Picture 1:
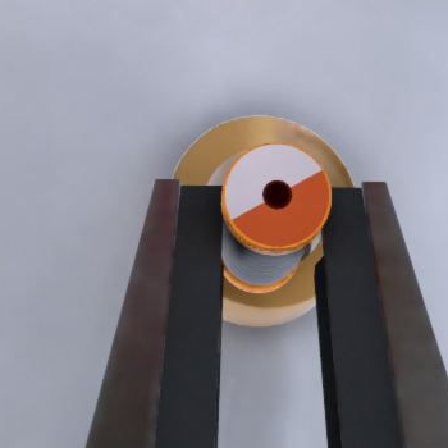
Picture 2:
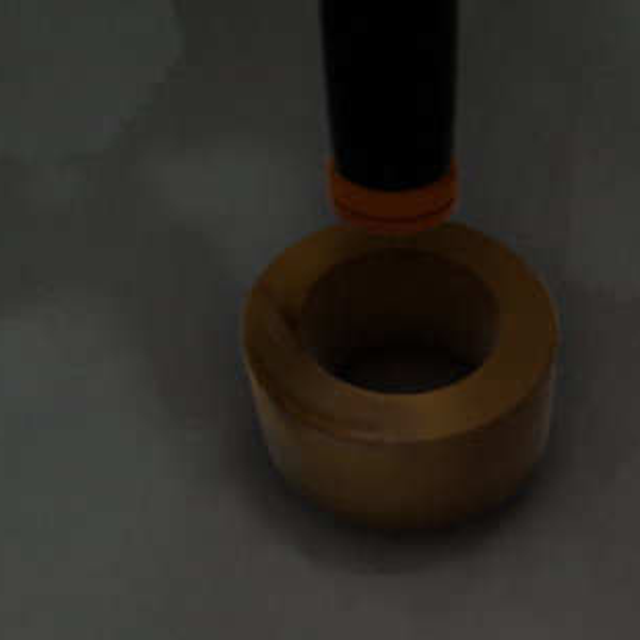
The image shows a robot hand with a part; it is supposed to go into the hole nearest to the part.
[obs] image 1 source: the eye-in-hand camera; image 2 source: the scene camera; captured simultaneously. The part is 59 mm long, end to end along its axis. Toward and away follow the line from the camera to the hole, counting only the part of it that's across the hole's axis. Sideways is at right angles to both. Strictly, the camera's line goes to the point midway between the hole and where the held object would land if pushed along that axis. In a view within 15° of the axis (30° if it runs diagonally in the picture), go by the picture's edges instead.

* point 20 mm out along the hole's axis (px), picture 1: (275, 181)
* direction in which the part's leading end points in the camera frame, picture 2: [-0.06, 0.71, 0.70]
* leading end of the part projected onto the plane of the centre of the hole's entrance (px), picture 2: (397, 255)
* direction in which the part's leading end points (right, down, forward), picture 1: [-0.10, 0.28, 0.96]
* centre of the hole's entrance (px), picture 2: (401, 317)
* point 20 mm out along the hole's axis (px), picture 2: (393, 202)
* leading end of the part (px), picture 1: (258, 251)
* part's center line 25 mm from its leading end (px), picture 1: (265, 230)
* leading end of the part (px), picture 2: (394, 200)

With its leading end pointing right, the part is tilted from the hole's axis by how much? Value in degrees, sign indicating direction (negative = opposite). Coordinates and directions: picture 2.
-2

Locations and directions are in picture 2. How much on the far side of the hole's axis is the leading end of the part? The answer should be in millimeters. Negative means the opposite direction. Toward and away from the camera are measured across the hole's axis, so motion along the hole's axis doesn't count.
+12.6

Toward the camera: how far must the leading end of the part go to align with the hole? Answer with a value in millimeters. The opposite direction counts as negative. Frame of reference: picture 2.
+12.6
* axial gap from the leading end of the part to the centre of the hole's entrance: 10.2 mm
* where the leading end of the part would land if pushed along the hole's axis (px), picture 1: (253, 262)
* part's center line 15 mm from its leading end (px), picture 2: (391, 99)
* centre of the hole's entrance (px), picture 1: (264, 208)

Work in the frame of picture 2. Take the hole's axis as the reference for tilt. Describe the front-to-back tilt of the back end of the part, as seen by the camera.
Leaning away from the camera

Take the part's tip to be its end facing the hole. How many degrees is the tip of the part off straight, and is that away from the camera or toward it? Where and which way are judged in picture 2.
6°, toward the camera
